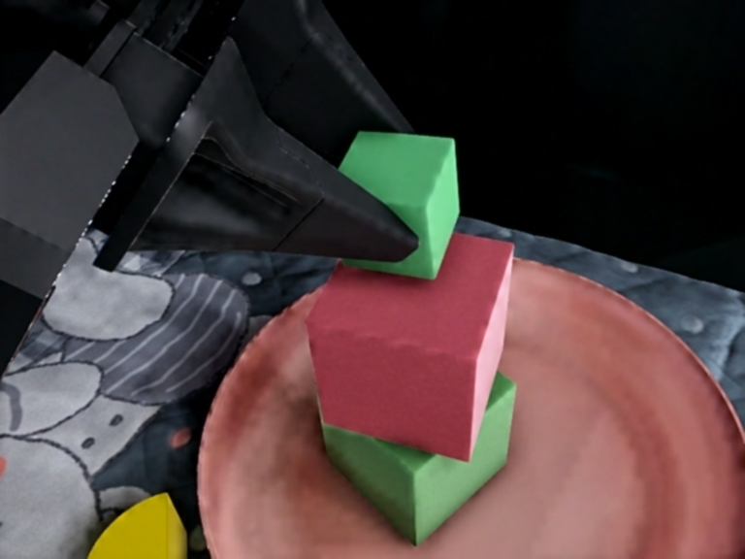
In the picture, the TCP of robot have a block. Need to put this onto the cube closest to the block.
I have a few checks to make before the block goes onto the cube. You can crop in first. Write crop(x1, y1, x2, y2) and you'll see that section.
crop(200, 70, 600, 470)
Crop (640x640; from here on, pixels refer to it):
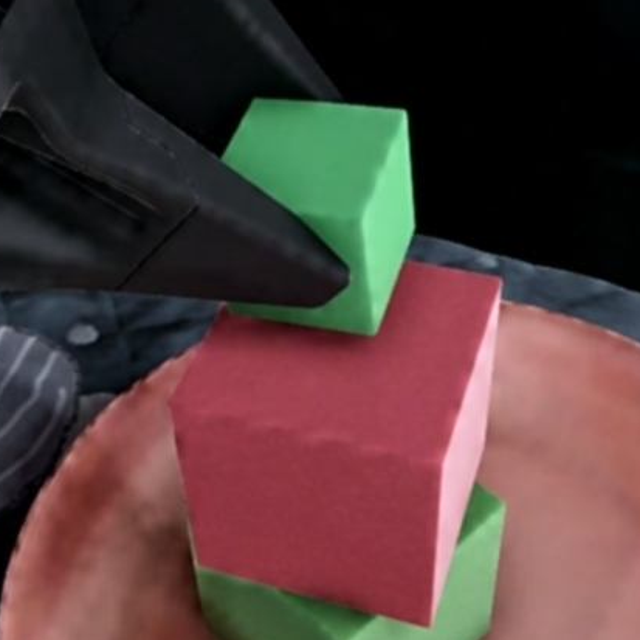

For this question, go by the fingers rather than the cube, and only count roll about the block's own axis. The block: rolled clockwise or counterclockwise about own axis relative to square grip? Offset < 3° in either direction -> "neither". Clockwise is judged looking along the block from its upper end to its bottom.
Clockwise

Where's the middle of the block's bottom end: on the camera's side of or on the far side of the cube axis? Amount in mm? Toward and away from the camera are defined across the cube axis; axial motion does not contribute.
12.8 mm to the far side

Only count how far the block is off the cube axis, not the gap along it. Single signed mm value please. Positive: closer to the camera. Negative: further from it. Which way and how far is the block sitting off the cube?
-12.8

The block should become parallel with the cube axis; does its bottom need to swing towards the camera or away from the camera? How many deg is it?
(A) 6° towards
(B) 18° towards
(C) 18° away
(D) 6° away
A

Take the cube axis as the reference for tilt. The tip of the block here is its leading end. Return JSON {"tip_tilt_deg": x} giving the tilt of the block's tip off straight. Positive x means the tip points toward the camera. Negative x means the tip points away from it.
{"tip_tilt_deg": -6}

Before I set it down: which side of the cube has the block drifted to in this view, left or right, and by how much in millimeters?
Left, 3.2 millimeters

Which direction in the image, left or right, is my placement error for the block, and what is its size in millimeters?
Left, 3.2 mm

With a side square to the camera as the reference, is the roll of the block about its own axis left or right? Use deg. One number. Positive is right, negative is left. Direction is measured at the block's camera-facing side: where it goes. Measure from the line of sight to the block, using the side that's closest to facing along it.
-24

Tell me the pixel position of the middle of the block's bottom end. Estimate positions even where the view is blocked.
(323, 270)

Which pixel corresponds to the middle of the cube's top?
(342, 335)

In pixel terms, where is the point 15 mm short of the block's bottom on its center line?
(314, 212)

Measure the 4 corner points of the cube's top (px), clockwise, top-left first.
(262, 232), (503, 275), (443, 464), (164, 401)

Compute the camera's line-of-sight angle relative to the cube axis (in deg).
47

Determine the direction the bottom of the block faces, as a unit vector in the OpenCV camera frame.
[0.15, 0.65, 0.74]

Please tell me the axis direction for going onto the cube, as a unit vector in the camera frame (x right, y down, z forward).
[0.06, 0.73, 0.68]

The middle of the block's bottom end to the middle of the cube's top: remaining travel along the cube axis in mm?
5.1 mm

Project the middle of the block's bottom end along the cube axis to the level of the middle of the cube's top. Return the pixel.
(324, 290)
